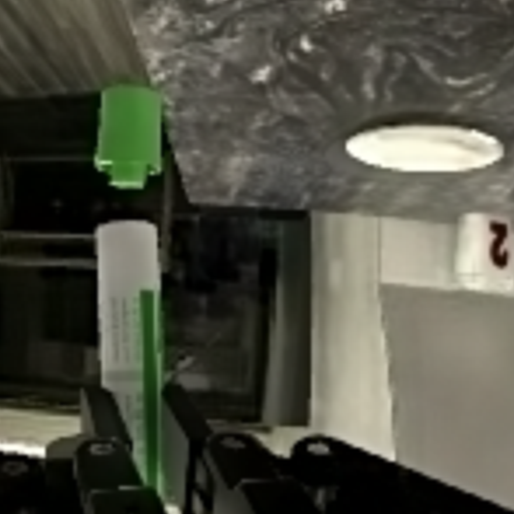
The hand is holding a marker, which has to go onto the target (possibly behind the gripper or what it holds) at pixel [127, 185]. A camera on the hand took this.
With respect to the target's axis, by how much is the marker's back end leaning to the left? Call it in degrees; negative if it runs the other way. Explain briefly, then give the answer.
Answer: Leading end at [126, 227]
50 mm back along its center line: [133, 406]
If it were straight, that would be at [114, 404]
The difference has a component of 18.5 px to the right
At about 3.58 px/mm, that's 18.5 / 3.58 = 5.2 mm
Its back end leans asin(5.2 / 50) = 6° that way, so its leading end points to the left
Final answer: -6
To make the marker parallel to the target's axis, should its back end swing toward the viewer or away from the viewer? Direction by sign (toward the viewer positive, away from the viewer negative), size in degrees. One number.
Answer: -7
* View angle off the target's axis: 79 degrees
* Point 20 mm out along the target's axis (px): [123, 255]
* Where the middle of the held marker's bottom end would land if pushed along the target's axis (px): [128, 186]
